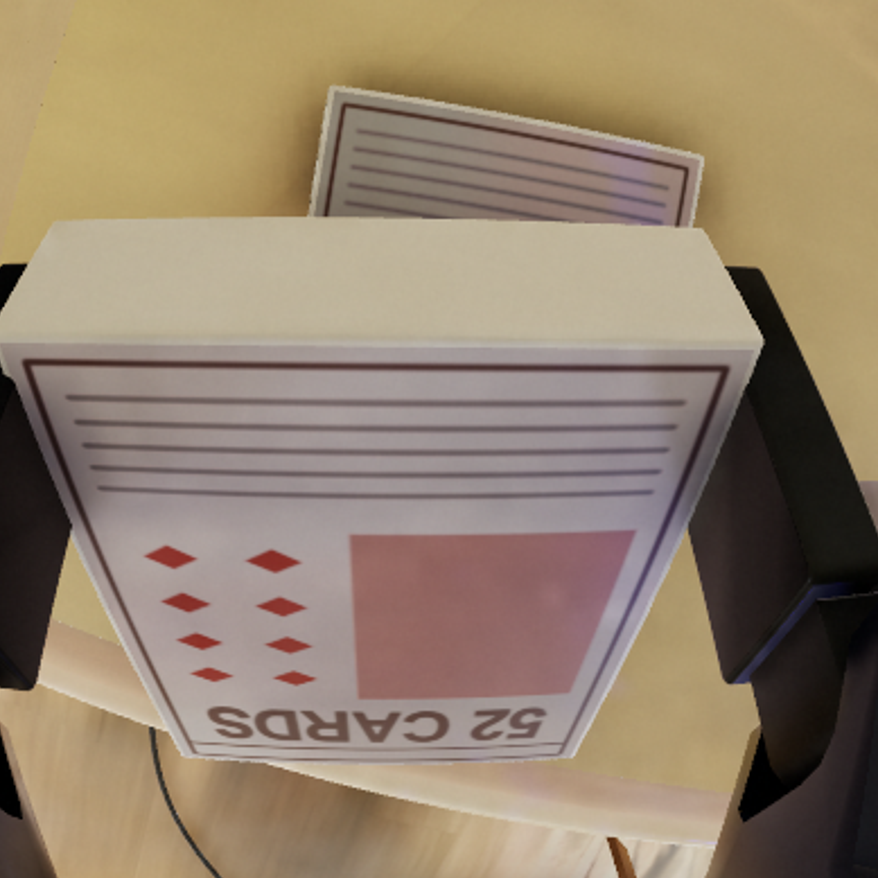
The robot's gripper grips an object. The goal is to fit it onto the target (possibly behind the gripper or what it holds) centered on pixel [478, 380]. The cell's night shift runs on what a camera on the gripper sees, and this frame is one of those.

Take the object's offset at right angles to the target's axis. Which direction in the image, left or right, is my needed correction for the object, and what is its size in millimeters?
Right, 17.7 mm
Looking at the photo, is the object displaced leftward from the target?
Yes
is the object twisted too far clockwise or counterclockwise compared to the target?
counterclockwise
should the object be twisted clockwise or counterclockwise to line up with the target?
clockwise
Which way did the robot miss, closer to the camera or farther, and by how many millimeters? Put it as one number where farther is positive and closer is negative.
+7.6 mm
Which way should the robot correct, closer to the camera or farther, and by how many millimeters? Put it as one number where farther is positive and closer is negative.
-7.6 mm
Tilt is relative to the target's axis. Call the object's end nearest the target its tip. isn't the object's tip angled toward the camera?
yes
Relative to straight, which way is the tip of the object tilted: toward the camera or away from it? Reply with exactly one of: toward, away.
toward
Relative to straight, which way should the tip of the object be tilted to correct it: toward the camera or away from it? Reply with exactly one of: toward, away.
away
